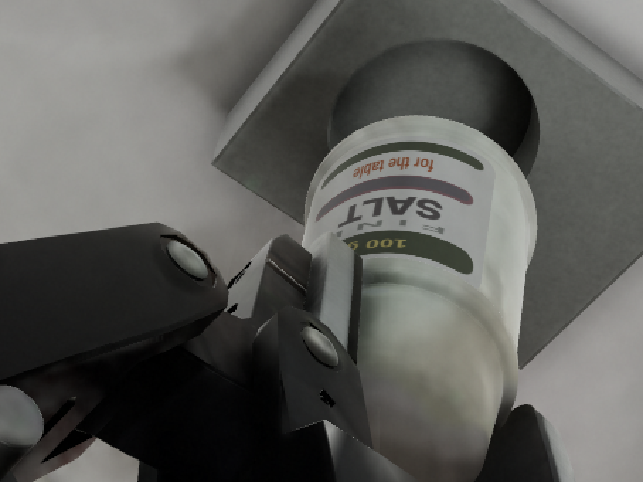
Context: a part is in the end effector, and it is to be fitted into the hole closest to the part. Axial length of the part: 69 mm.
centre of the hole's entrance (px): [432, 137]
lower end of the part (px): [419, 218]
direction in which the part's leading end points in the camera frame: [0.16, -0.41, 0.90]
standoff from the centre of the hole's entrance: 27.1 mm
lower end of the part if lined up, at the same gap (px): [436, 199]
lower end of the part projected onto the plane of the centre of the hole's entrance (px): [417, 155]
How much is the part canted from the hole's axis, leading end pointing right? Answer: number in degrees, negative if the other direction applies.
5
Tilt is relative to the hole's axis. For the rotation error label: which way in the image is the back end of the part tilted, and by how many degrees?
Left, 5°
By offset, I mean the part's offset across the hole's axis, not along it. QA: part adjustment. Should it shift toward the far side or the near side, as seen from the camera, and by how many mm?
Near side, 4.1 mm
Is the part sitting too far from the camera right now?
Yes
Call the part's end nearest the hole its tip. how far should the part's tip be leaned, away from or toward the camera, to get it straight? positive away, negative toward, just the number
-2°
